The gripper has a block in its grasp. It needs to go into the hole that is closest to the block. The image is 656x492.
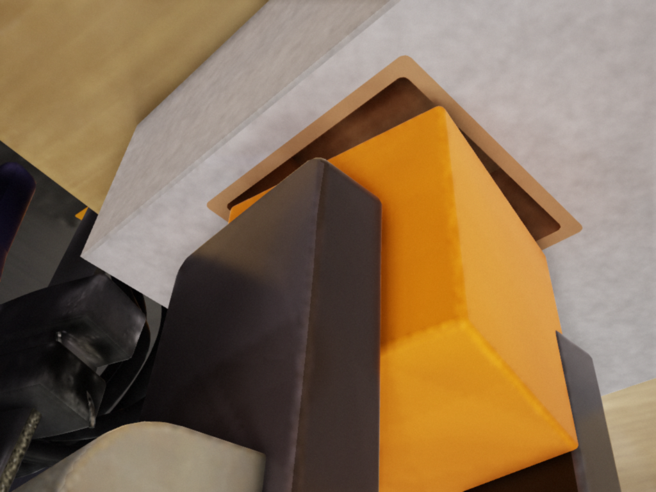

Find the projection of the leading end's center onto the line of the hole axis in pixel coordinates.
[390, 229]

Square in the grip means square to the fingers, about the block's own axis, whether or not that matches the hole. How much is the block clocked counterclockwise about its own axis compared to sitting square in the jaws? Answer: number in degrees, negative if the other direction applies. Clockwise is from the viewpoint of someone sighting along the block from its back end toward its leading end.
-13

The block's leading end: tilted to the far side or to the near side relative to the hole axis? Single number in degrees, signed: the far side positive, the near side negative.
0

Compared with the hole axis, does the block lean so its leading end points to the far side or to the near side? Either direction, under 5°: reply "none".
none

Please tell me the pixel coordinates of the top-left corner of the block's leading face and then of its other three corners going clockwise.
[228, 205], [441, 100], [546, 255], [355, 325]

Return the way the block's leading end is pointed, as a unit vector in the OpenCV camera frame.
[0.04, -0.74, 0.67]

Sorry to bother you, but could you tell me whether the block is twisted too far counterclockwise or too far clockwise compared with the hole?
Clockwise

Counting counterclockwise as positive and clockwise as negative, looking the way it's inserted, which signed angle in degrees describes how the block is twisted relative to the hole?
-11°

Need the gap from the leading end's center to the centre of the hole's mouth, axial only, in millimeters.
2

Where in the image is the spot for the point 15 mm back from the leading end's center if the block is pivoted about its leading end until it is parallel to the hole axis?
[385, 341]

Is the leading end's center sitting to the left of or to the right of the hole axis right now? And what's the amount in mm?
0 mm

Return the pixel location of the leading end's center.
[391, 231]

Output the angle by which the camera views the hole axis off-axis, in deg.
46

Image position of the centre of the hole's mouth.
[390, 216]

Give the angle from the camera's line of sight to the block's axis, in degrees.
47

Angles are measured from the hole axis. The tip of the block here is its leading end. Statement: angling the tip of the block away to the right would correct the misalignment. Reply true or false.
true

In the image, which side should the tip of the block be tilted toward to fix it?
Right

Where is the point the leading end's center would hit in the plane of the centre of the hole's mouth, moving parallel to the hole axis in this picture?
[392, 218]

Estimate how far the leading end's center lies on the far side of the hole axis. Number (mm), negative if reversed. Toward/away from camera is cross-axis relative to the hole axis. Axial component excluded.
0
